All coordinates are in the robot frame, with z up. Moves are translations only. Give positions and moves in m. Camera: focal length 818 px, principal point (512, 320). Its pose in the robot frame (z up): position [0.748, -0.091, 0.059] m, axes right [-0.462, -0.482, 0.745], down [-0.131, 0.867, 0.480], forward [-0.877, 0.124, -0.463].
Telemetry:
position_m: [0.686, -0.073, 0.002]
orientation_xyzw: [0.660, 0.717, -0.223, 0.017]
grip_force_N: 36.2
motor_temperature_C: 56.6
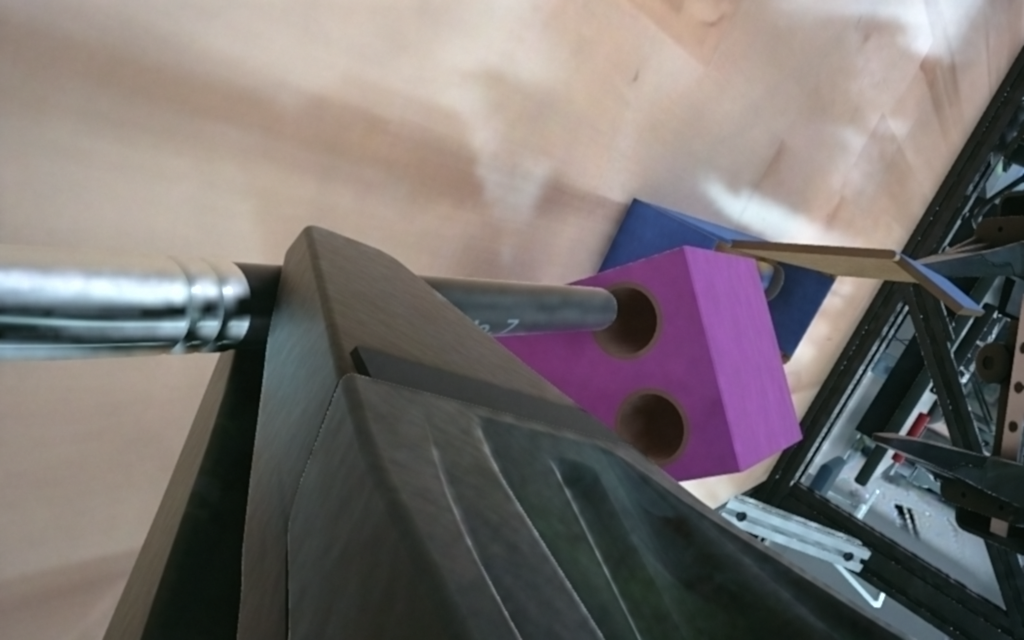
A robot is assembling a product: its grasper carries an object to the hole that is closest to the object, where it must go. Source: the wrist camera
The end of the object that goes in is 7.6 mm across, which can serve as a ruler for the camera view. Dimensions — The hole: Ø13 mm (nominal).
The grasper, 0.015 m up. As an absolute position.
[0.686, -0.073, 0.017]
